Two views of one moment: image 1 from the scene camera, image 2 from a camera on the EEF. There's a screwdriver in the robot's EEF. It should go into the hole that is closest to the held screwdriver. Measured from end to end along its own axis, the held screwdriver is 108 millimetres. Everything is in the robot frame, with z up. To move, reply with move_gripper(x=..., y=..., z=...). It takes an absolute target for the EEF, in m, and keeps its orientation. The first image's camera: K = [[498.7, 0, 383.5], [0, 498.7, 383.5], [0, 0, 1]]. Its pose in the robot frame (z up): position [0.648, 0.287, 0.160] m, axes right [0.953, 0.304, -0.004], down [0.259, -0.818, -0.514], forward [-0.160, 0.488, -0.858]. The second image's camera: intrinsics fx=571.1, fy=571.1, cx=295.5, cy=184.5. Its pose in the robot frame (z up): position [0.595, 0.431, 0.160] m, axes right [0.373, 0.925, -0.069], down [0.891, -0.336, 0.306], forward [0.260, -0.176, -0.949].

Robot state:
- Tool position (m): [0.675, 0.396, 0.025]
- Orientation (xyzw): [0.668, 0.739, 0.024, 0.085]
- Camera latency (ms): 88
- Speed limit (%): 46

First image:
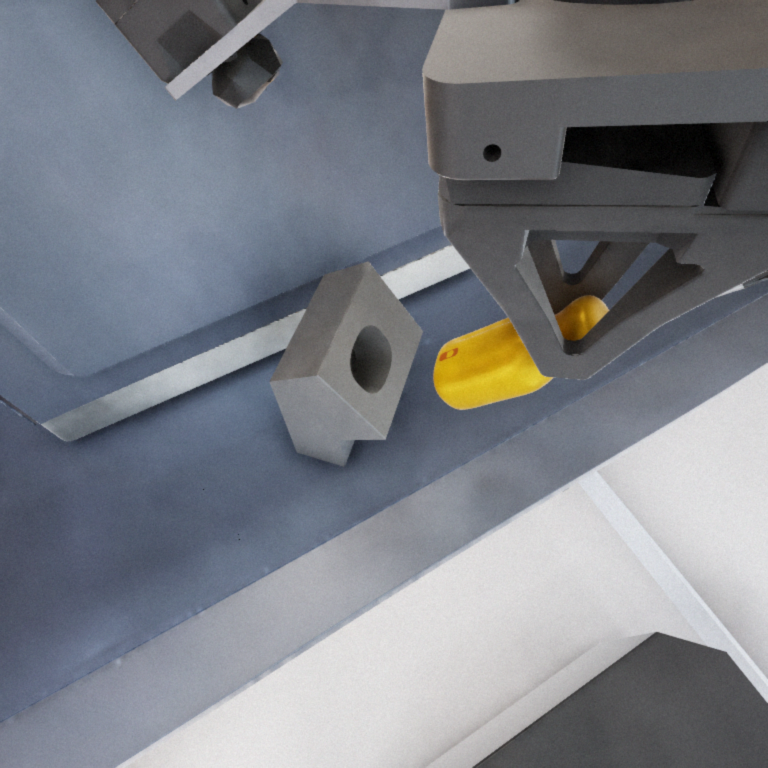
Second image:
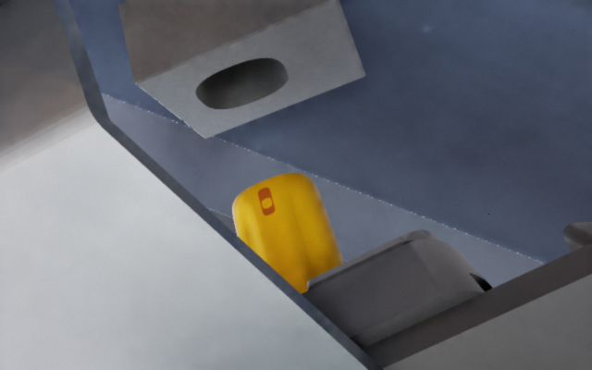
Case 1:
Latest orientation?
[0.668, 0.739, 0.024, 0.085]

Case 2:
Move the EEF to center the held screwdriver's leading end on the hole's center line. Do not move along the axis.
move_gripper(x=0.667, y=0.399, z=0.036)
